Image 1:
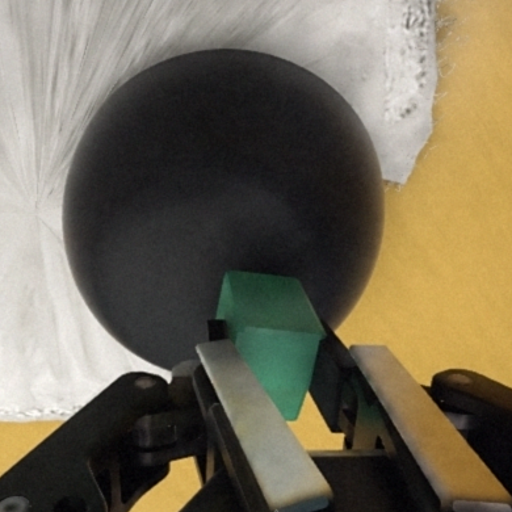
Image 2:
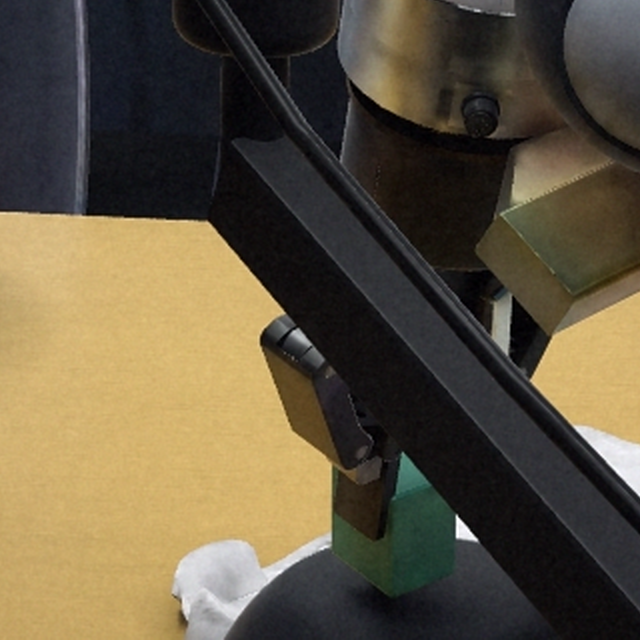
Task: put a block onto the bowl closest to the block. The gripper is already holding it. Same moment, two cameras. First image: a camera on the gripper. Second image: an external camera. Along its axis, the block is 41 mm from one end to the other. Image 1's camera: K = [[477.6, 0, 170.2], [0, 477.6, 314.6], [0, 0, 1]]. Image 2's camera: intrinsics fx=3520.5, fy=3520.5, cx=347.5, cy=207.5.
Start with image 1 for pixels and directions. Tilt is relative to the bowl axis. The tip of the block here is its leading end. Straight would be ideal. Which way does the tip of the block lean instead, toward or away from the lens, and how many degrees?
Away from the lens, 7°
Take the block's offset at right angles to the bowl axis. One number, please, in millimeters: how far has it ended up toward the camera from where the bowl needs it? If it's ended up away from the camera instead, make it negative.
+2 mm
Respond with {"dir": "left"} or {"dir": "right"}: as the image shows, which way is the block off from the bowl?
{"dir": "right"}
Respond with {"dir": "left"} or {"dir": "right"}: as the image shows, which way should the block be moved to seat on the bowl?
{"dir": "left"}
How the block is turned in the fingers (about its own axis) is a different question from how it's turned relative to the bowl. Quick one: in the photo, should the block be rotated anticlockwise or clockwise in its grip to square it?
It should be rotated anticlockwise in its grip.
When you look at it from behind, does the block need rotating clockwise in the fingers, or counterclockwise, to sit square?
counterclockwise
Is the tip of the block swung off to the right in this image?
No.
